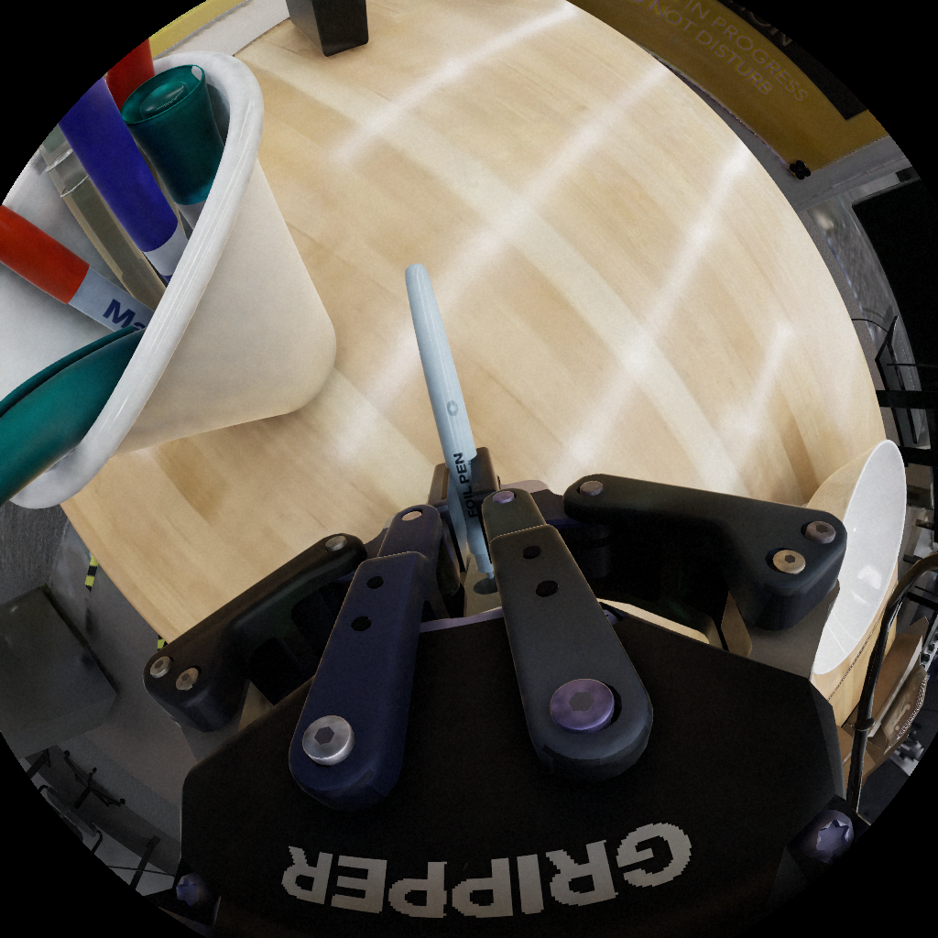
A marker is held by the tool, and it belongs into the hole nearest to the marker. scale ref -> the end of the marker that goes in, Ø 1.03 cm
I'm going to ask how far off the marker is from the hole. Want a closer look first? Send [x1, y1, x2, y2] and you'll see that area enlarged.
[420, 440, 590, 610]
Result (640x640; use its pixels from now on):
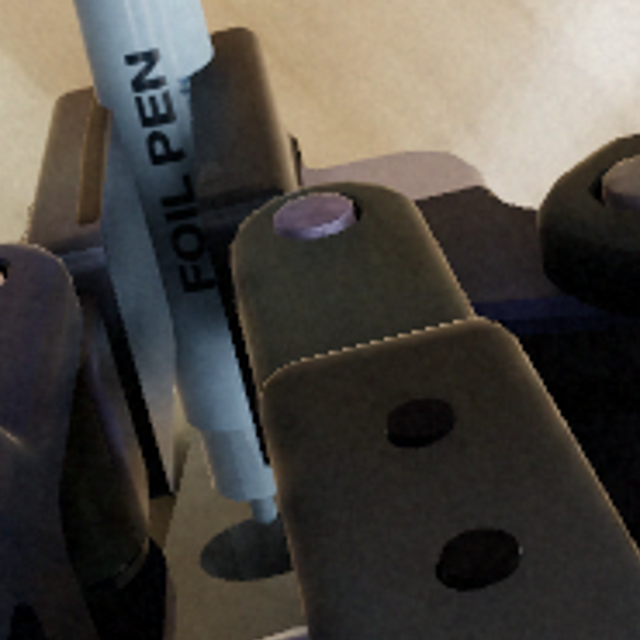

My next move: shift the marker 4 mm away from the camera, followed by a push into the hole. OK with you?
Not yet. Swing the marker's tail end 10° away from the camera, pivoting on its leading end. Then make that move, and guide it straight in.
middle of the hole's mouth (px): (267, 544)
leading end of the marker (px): (266, 521)
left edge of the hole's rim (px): (199, 562)
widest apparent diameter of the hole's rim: 140 px
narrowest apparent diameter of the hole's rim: 62 px
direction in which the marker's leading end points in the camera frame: [0.22, 0.92, 0.33]
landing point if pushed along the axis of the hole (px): (276, 558)
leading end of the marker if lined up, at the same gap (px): (257, 508)
